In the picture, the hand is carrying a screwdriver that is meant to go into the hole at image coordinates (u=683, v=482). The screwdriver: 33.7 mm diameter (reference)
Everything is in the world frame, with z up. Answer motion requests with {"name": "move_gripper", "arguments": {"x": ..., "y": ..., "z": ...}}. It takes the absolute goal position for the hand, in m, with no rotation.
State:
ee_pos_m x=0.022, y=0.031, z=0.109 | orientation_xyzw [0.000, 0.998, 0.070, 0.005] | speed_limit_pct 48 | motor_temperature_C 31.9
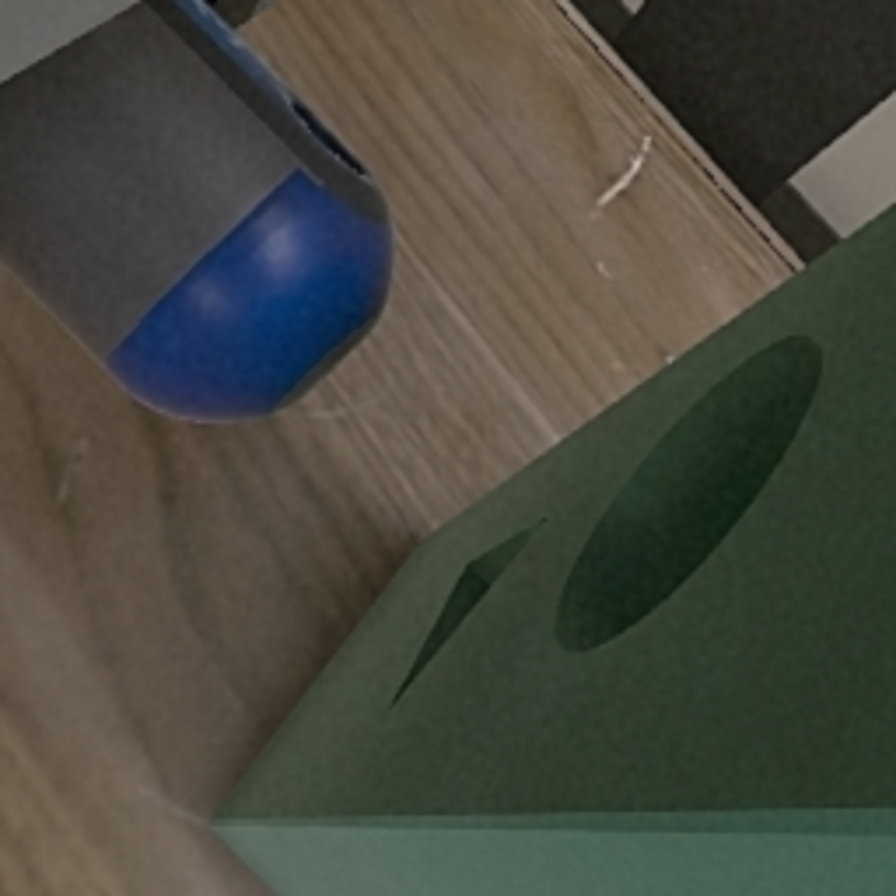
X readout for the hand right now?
0.022 m
